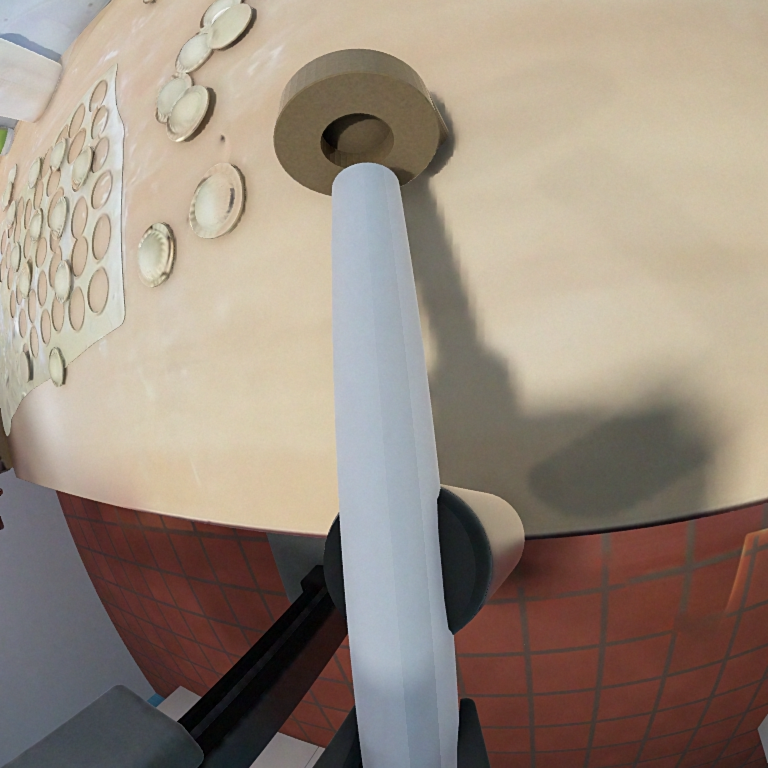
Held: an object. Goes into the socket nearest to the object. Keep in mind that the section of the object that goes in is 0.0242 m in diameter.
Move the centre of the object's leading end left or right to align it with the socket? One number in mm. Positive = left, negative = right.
+1

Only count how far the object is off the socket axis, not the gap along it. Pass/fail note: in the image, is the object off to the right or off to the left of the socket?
Off to the right

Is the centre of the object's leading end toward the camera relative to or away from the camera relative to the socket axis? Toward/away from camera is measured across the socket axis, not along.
Away

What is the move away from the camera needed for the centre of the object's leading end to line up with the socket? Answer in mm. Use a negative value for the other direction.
-4

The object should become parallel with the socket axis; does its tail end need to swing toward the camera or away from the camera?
Away

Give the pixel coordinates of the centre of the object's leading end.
(365,188)

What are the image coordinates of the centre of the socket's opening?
(357,142)

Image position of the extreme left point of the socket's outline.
(320,146)

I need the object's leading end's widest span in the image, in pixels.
67

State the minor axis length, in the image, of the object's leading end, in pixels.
49

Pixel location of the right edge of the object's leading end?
(399,185)

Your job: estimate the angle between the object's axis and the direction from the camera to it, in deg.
40

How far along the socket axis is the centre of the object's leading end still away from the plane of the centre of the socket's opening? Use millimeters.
24 mm

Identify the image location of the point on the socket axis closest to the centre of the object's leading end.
(360,180)

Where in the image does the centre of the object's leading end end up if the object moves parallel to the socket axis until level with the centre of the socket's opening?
(361,150)

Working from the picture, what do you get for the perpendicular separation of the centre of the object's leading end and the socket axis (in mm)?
4
